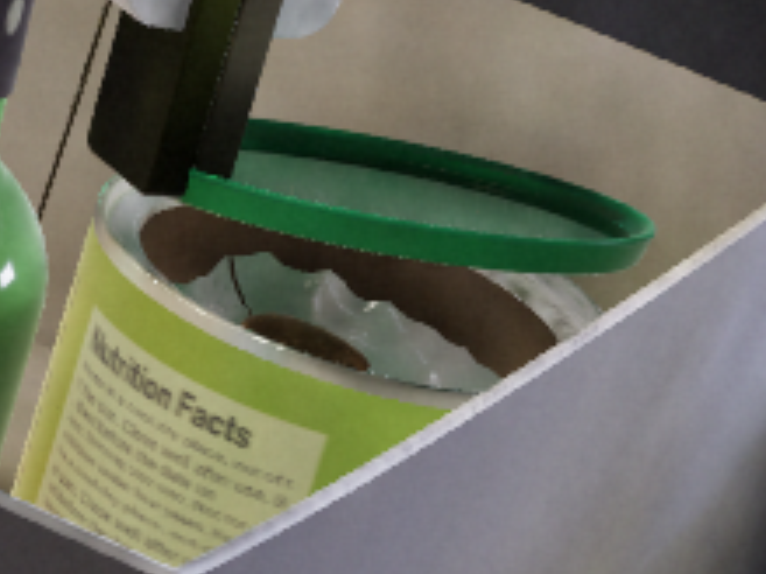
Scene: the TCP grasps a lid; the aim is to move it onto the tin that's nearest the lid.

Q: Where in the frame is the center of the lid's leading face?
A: (374, 210)
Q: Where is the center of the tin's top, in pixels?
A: (358, 270)
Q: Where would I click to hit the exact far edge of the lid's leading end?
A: (391, 174)
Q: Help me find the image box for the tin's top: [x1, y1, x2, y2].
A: [97, 154, 621, 397]
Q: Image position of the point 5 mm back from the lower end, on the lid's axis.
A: (380, 179)
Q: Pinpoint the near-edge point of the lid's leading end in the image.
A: (355, 251)
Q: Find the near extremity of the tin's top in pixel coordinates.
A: (328, 364)
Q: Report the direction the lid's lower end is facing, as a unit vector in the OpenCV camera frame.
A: [-0.17, 0.98, 0.12]
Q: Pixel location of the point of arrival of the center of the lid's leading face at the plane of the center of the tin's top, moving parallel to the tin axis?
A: (357, 267)
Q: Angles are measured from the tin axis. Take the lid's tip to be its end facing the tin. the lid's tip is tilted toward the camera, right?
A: yes
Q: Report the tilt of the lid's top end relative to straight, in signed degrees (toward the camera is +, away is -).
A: -10°
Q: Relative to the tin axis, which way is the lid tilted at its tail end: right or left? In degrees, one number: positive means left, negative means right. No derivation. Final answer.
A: +7
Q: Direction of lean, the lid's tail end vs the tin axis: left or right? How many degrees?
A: left, 7 deg
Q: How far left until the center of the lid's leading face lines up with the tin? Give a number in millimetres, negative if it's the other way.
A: -0.4
